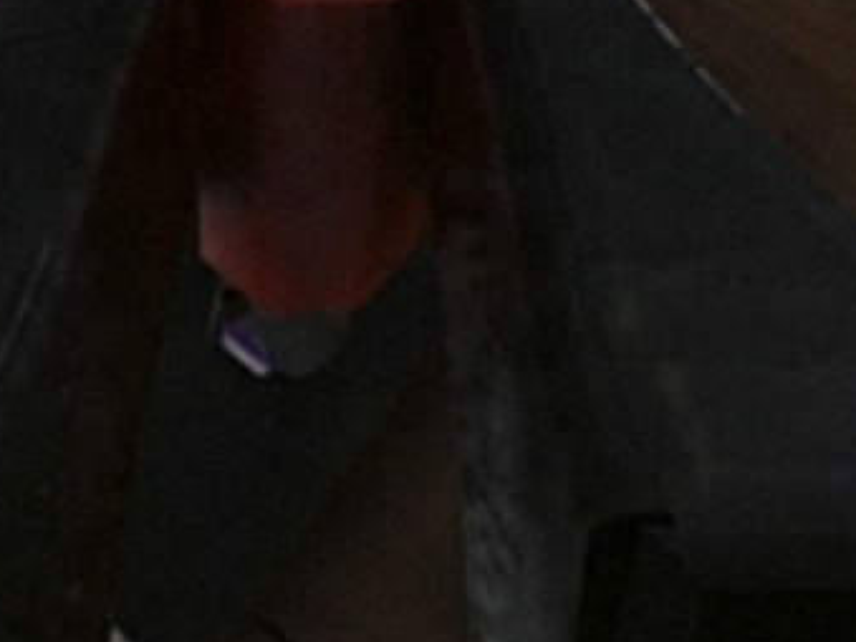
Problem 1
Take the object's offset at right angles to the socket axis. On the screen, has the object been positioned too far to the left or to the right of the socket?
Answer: It has been positioned too far to the right.
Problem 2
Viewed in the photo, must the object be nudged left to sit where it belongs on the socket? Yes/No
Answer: Yes
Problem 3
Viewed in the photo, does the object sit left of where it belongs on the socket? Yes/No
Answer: No
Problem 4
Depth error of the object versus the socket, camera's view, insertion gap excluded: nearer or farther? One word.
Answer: nearer
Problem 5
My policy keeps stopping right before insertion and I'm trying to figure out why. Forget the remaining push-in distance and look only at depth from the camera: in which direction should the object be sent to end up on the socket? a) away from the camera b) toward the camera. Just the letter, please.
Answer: a
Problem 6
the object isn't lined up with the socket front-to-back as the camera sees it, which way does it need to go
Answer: back, away from the camera
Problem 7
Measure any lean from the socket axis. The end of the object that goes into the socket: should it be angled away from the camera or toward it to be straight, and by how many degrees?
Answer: Away from the camera, 9.4°
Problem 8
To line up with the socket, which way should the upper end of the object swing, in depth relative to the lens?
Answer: Toward the lens
